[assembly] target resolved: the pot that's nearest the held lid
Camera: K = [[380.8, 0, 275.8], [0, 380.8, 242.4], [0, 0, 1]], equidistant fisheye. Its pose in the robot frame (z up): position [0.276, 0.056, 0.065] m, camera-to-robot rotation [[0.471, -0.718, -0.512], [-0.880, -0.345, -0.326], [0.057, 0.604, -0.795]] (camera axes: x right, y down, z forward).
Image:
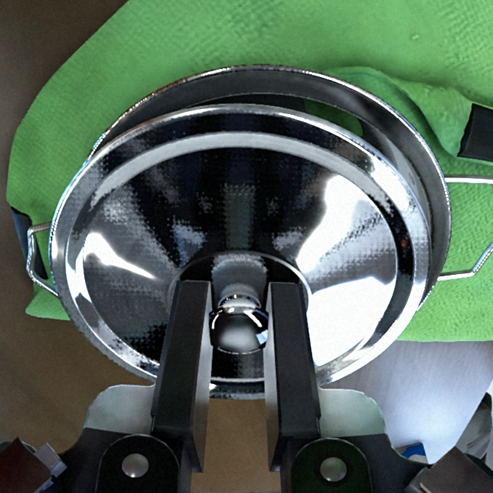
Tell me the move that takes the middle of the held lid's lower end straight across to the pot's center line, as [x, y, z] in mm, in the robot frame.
[6.9, -3.1, 0.0]
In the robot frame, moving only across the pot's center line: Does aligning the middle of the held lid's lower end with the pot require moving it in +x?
yes
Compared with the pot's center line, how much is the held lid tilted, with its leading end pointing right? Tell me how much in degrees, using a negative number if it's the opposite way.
0
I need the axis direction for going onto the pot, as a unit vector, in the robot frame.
[0.00, 0.00, -1.00]
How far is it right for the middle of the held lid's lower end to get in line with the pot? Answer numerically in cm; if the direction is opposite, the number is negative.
0.59
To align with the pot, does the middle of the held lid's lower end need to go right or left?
right
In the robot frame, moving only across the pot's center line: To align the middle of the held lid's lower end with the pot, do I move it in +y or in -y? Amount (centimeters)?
-y, 0.31 cm
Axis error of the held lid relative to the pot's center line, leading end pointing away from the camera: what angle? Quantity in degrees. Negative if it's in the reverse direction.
0
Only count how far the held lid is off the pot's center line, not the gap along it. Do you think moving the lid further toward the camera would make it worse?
No
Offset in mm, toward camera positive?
-4.8 mm
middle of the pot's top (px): (262, 272)
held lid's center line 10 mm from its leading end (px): (239, 326)
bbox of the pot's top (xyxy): [68, 64, 452, 380]
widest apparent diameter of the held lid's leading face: 376 px
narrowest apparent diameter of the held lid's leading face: 290 px
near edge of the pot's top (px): (267, 63)
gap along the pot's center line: 0.37 cm
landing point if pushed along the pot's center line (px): (239, 286)
